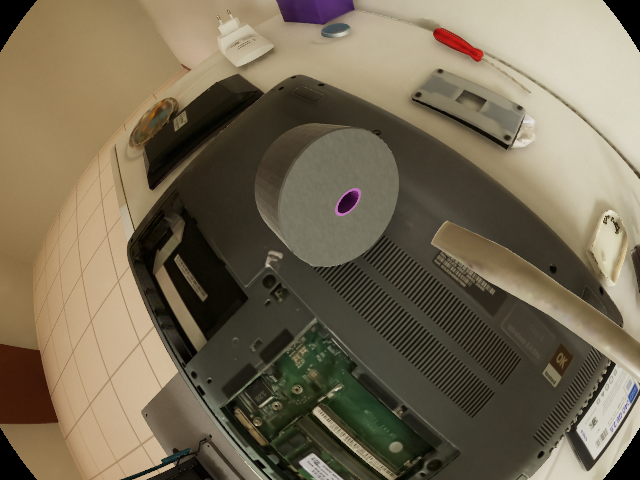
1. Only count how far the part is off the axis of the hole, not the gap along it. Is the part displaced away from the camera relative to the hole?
Yes

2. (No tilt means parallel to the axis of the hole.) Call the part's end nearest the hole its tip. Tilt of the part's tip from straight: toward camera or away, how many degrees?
Toward, 8°

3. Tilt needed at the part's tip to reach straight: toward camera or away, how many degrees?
Away, 8°

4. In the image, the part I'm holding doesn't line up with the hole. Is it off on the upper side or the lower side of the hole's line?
upper

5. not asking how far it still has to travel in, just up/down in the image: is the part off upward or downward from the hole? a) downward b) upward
b
